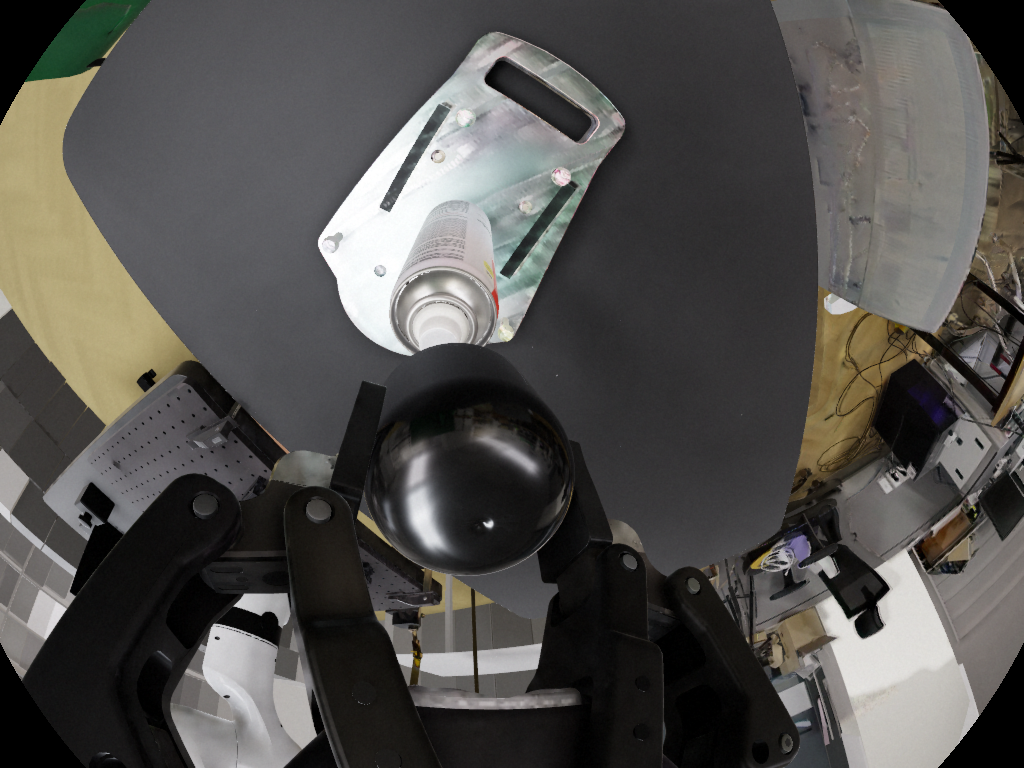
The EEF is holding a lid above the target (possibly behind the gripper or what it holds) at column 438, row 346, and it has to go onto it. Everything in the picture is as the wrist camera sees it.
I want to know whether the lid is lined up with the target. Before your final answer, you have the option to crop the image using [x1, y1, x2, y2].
[280, 280, 600, 600]
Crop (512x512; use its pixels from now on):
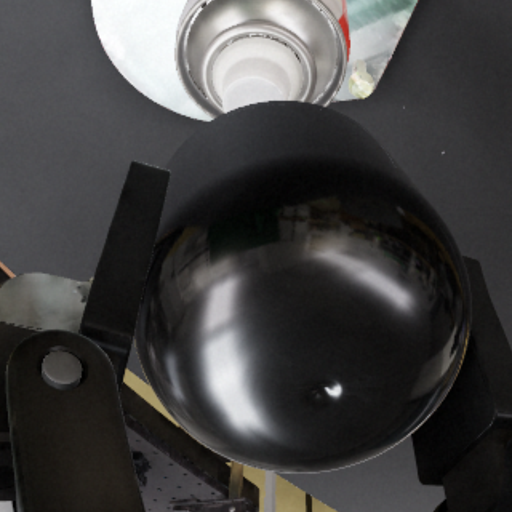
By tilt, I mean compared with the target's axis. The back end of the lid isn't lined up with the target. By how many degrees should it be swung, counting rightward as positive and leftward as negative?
-5.6°
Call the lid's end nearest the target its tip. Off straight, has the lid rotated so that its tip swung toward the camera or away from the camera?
Away from the camera
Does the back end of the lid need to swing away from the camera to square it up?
Yes
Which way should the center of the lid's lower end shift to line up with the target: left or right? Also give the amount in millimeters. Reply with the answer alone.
8.6 mm left
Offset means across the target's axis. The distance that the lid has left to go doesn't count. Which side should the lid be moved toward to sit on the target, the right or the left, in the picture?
left
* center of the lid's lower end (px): (281, 229)
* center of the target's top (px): (253, 105)
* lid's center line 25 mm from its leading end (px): (296, 289)
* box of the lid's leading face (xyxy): [150, 101, 407, 338]
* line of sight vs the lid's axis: 24.4°
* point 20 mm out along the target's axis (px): (247, 152)
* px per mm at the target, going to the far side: 3.3
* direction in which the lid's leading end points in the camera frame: [-0.23, -0.31, 0.92]
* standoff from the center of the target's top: 44.6 mm
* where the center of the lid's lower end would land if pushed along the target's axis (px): (287, 107)
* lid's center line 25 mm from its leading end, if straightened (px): (277, 328)
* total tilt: 21.6°
